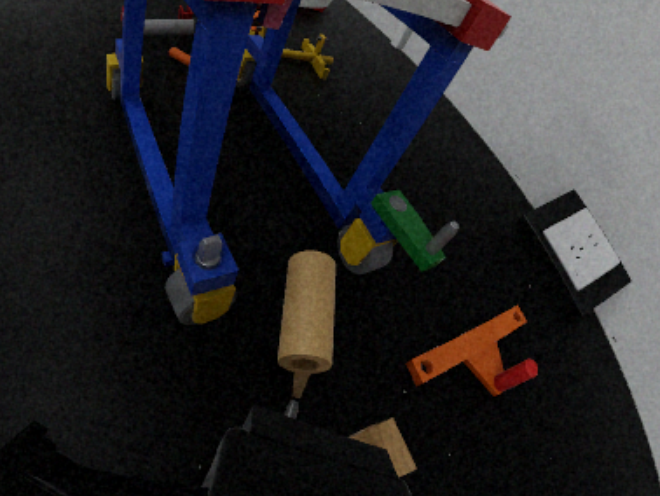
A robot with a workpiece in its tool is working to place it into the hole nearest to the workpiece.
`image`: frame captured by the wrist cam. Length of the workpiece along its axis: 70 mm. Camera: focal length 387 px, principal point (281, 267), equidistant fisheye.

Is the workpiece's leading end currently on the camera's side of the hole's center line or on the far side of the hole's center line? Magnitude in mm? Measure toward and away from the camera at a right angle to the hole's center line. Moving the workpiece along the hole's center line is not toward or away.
Unclear from this view: probably between 4 mm to the camera's side and 7 mm to the far side. A closer look or another angle would help.
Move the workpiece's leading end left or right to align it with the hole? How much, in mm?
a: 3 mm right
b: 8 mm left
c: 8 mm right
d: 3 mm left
a
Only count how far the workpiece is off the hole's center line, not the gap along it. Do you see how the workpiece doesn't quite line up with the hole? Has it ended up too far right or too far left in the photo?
It's ended up too far left.
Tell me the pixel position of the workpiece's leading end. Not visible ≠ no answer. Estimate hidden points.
(294, 401)
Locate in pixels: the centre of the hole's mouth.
(304, 364)
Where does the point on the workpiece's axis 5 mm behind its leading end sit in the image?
(291, 410)
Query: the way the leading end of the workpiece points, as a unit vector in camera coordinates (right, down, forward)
[0.30, -0.76, 0.57]
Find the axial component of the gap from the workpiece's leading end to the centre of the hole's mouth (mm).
18
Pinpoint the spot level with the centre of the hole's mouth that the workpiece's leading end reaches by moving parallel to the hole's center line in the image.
(297, 367)
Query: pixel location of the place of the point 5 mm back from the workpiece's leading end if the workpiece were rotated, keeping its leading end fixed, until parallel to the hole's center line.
(293, 411)
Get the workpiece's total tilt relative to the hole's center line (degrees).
12
